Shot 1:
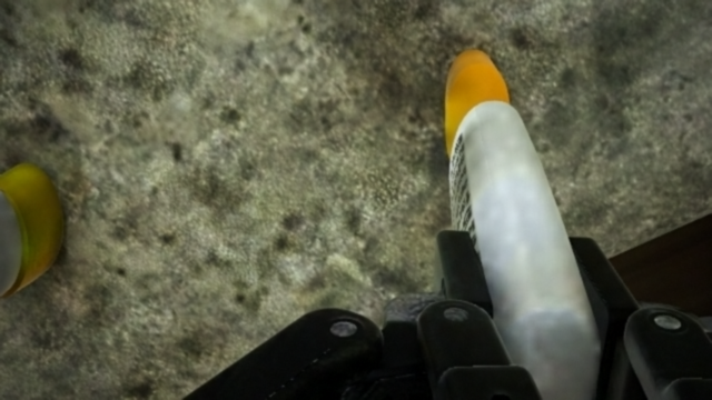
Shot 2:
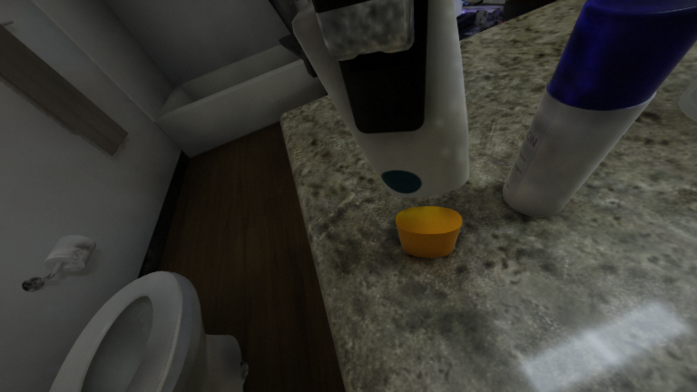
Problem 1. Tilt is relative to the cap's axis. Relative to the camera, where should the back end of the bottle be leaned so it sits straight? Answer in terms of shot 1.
Toward the camera
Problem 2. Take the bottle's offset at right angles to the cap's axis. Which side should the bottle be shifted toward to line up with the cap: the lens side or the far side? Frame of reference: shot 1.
the lens side
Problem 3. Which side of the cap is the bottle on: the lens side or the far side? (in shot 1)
the far side
